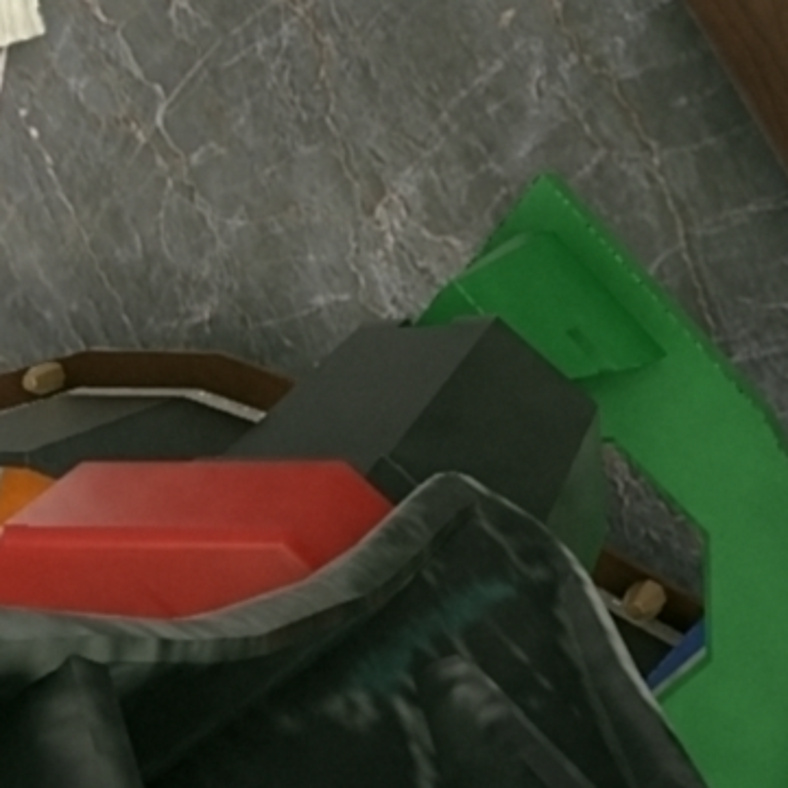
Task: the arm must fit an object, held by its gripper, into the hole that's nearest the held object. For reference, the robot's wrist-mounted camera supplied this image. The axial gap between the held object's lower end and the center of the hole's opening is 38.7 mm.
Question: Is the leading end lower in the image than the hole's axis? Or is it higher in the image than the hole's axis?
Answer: Higher
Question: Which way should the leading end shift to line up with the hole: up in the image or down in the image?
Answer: Down
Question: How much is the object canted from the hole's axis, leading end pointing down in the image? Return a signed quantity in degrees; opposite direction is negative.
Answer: -4
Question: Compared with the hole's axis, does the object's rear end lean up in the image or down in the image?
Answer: Down
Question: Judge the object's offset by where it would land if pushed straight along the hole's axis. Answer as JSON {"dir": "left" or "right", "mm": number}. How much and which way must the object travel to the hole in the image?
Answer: {"dir": "right", "mm": 3.0}
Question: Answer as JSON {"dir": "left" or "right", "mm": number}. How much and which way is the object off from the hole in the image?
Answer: {"dir": "left", "mm": 3.0}
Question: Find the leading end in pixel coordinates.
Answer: (448, 460)
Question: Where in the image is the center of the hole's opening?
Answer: (555, 585)
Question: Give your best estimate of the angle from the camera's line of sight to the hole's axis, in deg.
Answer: 25°
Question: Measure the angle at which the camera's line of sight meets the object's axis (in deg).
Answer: 21°
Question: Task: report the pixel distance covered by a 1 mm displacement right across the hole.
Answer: 6.4
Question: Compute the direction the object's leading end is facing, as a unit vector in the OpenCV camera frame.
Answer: [0.36, -0.28, 0.89]
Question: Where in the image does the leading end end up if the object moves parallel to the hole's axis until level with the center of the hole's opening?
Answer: (545, 405)
